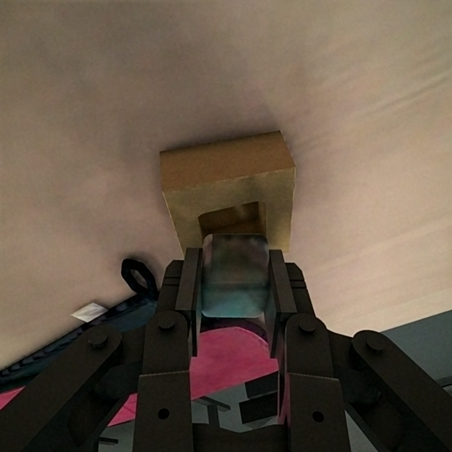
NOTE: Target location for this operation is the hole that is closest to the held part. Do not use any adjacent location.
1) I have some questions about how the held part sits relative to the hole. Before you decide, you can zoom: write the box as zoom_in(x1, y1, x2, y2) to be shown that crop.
zoom_in(110, 170, 270, 330)
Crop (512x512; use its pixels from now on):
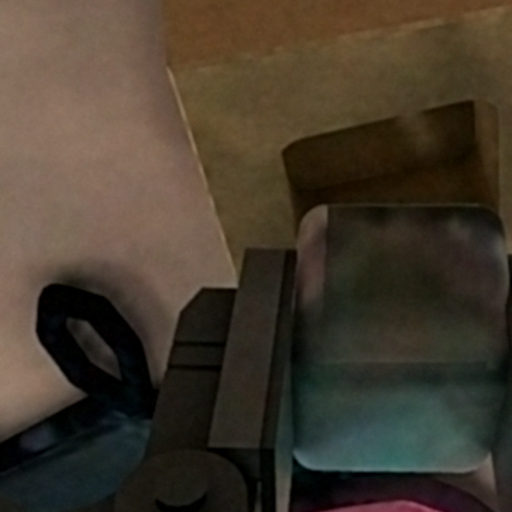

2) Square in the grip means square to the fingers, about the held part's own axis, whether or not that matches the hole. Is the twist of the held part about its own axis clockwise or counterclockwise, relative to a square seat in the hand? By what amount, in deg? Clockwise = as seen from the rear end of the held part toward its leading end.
Clockwise, 1°

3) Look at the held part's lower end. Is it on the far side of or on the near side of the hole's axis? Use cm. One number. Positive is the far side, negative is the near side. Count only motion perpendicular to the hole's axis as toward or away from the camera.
+0.76

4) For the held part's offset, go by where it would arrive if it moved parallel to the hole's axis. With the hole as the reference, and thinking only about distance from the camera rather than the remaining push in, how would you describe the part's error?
Further from the camera than the target

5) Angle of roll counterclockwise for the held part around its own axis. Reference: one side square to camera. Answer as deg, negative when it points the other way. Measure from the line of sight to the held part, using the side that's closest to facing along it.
-4

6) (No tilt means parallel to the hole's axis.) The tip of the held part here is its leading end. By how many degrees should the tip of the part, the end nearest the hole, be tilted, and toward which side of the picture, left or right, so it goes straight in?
10° to the left

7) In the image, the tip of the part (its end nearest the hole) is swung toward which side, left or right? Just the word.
right

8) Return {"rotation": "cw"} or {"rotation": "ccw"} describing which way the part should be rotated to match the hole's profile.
{"rotation": "ccw"}

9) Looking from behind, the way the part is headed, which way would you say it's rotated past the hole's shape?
Clockwise.

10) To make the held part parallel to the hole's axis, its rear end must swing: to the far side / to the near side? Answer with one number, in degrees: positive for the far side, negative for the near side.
+2

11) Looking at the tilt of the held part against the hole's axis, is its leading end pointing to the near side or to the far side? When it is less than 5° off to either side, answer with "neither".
neither
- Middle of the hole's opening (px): (393, 192)
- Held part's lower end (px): (396, 256)
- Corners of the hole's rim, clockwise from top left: (269, 136), (498, 94), (499, 239), (303, 276)
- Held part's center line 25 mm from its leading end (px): (396, 425)
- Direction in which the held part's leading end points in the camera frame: [0.01, -0.76, 0.65]
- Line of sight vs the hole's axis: 51°
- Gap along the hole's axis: 0.46 cm
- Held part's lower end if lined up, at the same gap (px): (399, 219)
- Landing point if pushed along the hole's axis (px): (390, 229)
